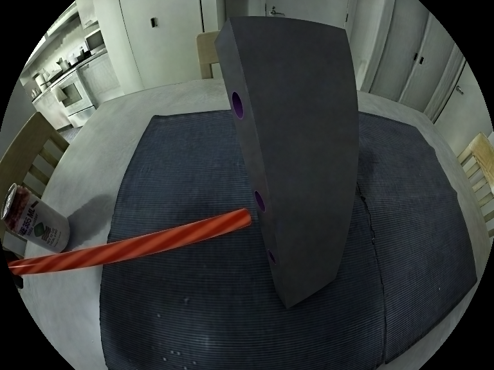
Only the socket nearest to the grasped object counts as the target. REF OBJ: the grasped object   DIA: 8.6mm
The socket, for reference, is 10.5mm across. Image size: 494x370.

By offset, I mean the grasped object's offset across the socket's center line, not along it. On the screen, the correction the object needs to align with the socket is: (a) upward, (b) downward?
(a) upward

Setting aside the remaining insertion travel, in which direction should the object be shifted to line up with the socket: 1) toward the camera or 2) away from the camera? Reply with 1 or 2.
1

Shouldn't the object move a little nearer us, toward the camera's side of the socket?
Yes

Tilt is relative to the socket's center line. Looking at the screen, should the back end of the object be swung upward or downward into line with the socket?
downward

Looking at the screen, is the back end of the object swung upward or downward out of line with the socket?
upward

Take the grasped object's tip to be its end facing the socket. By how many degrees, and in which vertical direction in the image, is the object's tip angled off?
5° down

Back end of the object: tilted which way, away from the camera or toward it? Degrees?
Toward the camera, 12°
